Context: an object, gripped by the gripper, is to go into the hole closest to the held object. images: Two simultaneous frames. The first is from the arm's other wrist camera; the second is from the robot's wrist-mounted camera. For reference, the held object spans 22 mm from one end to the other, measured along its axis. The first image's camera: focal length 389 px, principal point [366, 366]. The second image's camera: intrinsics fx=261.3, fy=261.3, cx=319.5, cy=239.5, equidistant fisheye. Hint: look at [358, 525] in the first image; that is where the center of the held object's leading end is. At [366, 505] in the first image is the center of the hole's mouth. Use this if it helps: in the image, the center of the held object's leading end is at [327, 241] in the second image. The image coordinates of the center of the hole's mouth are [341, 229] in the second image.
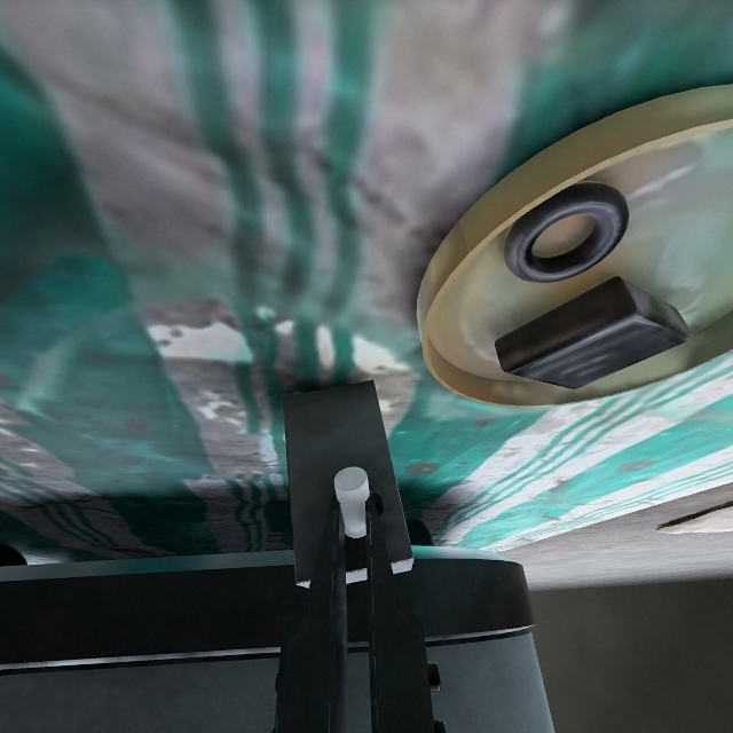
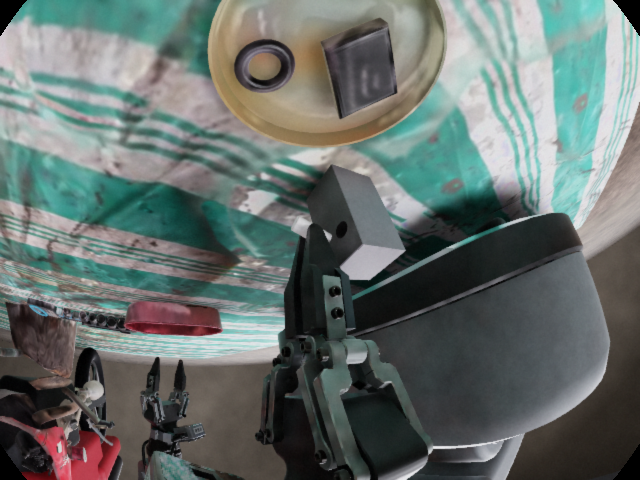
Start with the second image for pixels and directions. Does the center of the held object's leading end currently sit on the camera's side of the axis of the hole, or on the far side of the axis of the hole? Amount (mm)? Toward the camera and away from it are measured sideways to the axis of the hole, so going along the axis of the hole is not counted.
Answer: camera's side, 3 mm
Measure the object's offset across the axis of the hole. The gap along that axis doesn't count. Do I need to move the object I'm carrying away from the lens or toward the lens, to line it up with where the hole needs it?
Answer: I need to move it away from the lens.
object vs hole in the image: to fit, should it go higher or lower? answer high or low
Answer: high
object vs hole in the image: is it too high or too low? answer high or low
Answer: low
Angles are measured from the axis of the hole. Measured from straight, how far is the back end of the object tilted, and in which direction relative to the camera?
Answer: 17°, away from the camera
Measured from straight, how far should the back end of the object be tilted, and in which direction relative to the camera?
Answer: 17°, toward the camera
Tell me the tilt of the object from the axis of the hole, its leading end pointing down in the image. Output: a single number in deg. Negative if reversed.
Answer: 18
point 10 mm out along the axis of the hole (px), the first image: [364, 498]
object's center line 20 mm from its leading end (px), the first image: [347, 483]
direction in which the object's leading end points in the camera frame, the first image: [0.14, 0.83, 0.54]
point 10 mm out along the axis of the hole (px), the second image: [327, 227]
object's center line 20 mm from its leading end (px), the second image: [297, 225]
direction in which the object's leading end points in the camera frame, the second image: [0.86, 0.44, 0.25]
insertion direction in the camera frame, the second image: [0.84, 0.12, 0.53]
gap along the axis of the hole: 10 mm
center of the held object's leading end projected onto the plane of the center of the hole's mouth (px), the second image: [341, 243]
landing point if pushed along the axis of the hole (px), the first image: [360, 531]
